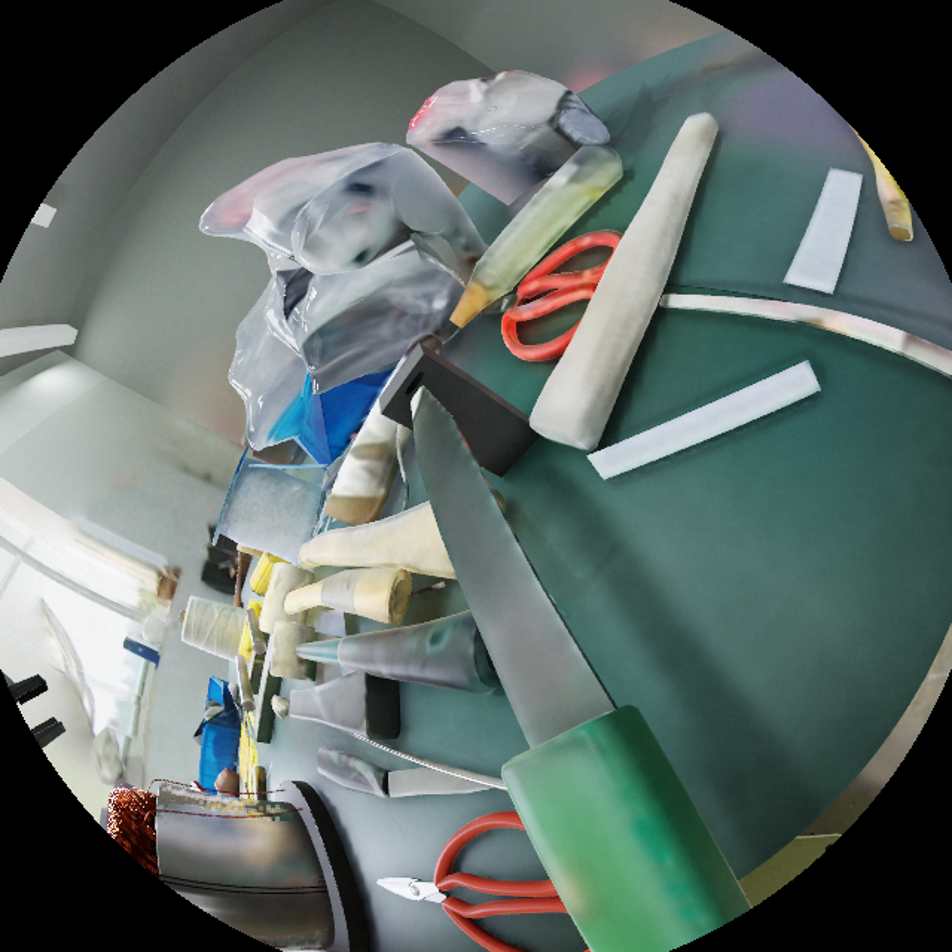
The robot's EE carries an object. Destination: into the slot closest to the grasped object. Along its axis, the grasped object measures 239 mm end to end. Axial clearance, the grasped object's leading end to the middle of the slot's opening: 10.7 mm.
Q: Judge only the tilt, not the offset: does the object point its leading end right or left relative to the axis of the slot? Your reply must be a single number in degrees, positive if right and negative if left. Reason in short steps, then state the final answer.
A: Leading end at (417, 394)
50 mm back along its center line: (453, 465)
If it were straight, that would be at (438, 470)
The difference has a component of 15.2 px right
At about 3.58 px/mm, that's 15.2 / 3.58 = 4.2 mm
Its tail end leans asin(4.2 / 50) = 5° that way, so its leading end points left
=> -5

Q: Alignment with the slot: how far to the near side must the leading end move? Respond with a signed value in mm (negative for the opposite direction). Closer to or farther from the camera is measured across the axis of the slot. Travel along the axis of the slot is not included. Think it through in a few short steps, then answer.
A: Leading end at (417, 394), slot at (414, 383)
Gap along the axis ≈ 10.7 mm
Pushed straight in, it lands at (414, 383)
Its miss has a component of 0.1 px to the far side
Scale that way ≈ 2.14 px/mm
Offset = 0.1 / 2.14 = 0.0 mm
=> 0.0
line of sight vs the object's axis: 26°
